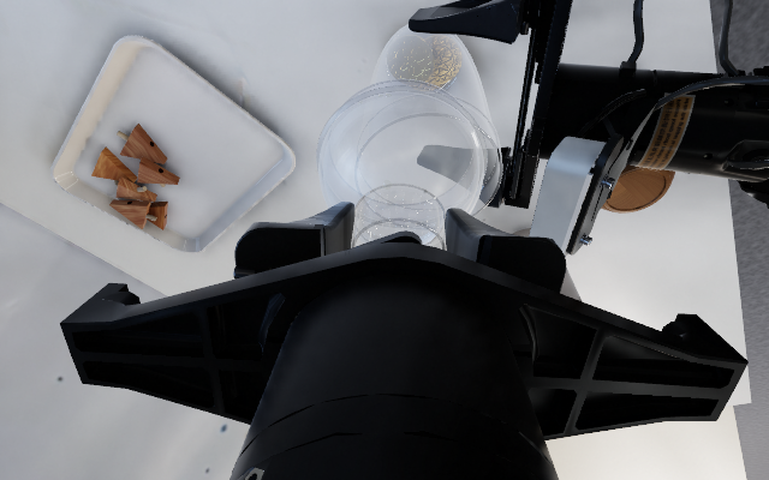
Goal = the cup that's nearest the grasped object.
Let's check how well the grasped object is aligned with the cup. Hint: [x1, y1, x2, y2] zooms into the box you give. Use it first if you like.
[250, 0, 580, 330]
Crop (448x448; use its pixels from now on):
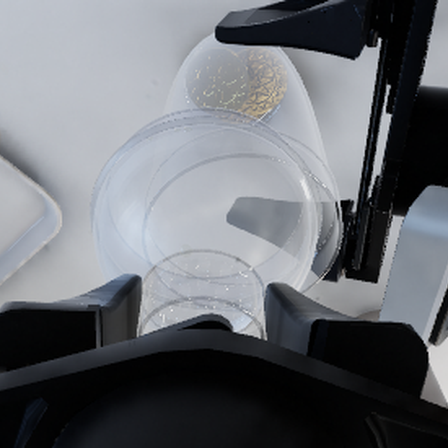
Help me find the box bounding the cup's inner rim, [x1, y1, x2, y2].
[145, 157, 339, 309]
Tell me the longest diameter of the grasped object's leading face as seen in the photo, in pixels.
201 px
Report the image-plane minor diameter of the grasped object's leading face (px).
172 px
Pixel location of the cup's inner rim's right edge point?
[338, 242]
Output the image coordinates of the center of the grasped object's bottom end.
[205, 204]
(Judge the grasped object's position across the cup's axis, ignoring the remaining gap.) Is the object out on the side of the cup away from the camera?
No
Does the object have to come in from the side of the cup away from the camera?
No
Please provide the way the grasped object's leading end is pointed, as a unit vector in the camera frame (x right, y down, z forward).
[0.05, -0.72, 0.69]
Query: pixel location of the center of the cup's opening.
[240, 243]
